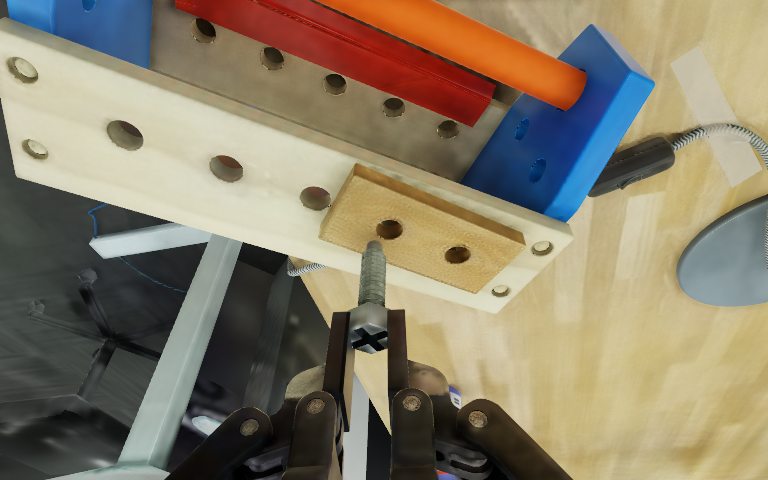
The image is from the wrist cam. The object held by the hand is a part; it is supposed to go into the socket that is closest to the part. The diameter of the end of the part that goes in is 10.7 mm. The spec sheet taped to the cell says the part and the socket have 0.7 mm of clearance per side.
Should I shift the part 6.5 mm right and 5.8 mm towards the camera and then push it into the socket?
Not yet. Swing the part's back end 3° away from the camera, pivoting on its leading end. Then make that move, and push it straight in.
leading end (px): (374, 245)
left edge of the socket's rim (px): (375, 229)
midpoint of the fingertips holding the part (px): (370, 329)
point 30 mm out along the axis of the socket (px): (388, 281)
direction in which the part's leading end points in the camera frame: [0.02, -0.67, 0.74]
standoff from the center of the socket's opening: 4.5 mm
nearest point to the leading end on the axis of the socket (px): (389, 237)
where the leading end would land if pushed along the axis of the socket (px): (374, 238)
